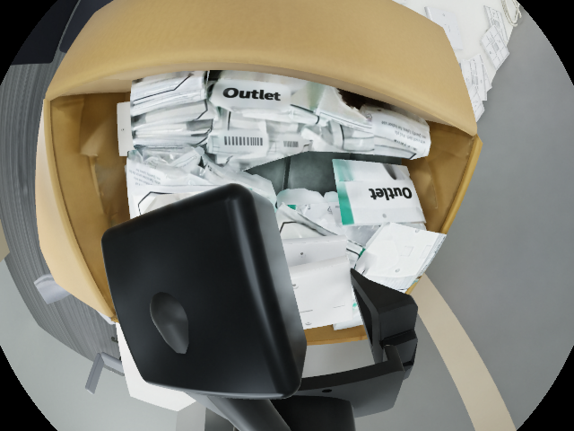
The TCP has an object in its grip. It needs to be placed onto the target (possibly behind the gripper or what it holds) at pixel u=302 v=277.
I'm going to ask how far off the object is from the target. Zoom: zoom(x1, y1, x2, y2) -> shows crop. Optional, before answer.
zoom(200, 160, 420, 380)
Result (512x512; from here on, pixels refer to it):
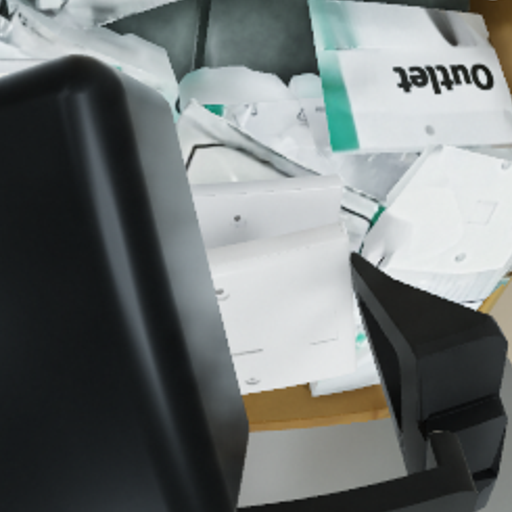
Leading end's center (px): [236, 324]

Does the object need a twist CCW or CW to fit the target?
It needs a 13° twist CW.

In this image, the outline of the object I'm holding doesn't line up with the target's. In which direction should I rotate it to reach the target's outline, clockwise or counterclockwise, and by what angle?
Clockwise, 13°.

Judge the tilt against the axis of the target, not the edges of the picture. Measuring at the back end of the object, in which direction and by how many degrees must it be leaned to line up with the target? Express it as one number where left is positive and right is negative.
-5°
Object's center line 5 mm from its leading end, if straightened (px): [238, 334]
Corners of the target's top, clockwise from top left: [131, 205], [344, 188], [318, 323], [150, 340]
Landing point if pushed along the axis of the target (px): [225, 264]
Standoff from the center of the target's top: 34 mm

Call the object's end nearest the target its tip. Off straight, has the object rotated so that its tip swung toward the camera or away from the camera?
Toward the camera

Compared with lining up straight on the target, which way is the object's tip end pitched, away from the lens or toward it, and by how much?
Toward the lens, 3°
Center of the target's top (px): [238, 274]

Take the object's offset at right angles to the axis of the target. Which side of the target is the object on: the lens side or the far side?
the lens side
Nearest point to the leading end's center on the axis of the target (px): [250, 333]
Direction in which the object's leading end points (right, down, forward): [-0.02, -0.54, 0.84]

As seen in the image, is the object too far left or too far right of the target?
Too far left
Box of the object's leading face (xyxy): [83, 220, 354, 390]
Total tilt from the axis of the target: 5°
